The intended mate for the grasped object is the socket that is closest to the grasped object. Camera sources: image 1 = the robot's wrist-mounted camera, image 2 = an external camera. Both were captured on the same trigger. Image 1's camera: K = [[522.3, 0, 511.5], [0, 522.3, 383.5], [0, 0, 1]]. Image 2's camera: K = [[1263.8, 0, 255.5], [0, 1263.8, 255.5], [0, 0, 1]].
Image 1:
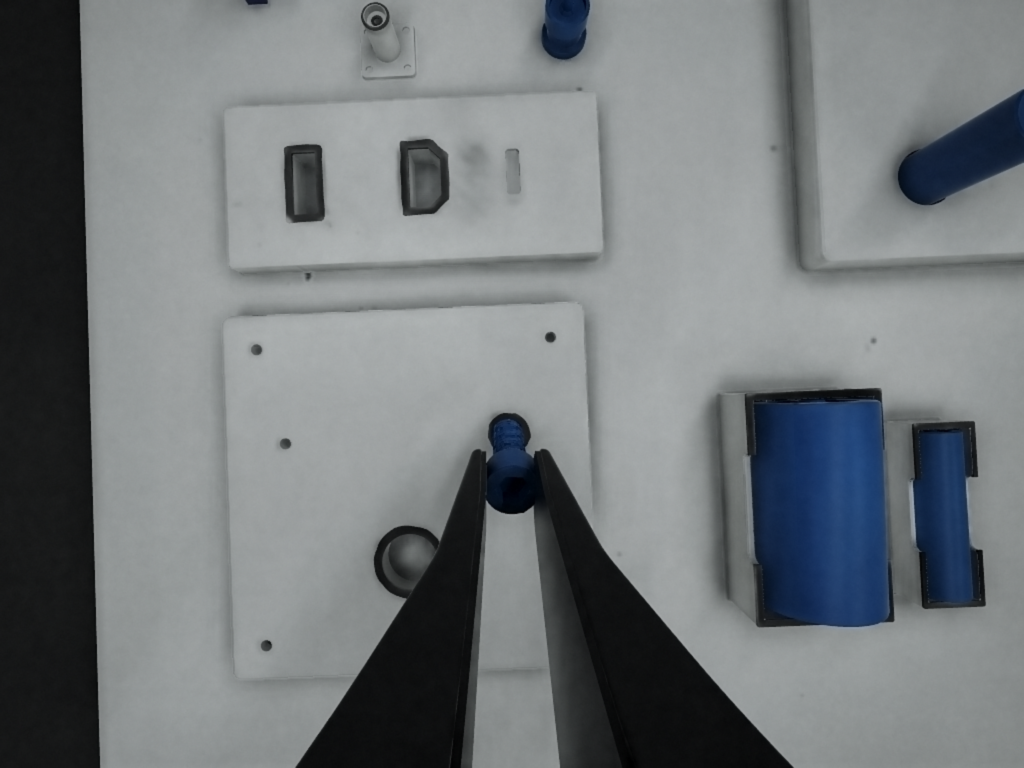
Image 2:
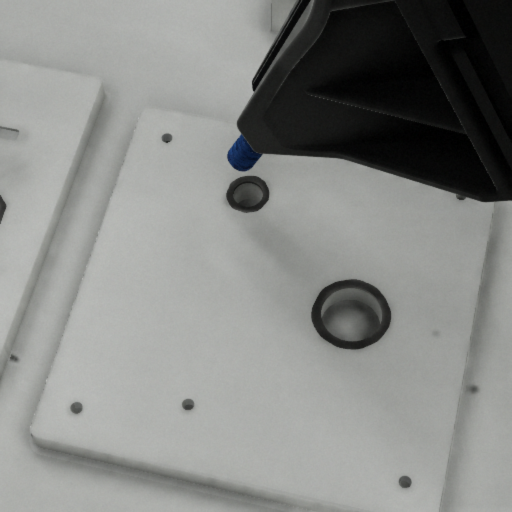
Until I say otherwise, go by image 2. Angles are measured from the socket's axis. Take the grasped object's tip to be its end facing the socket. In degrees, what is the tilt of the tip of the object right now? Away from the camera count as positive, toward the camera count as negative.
+5°
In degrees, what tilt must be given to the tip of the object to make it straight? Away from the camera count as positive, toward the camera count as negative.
-5°
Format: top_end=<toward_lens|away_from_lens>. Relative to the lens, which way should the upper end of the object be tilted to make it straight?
top_end=away_from_lens
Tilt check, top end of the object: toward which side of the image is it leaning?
Right
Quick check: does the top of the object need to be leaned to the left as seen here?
Yes.
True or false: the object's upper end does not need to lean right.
true
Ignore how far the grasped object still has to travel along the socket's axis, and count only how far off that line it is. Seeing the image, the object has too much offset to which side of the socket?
The left
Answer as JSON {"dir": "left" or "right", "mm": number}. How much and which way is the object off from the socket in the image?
{"dir": "left", "mm": 1.8}
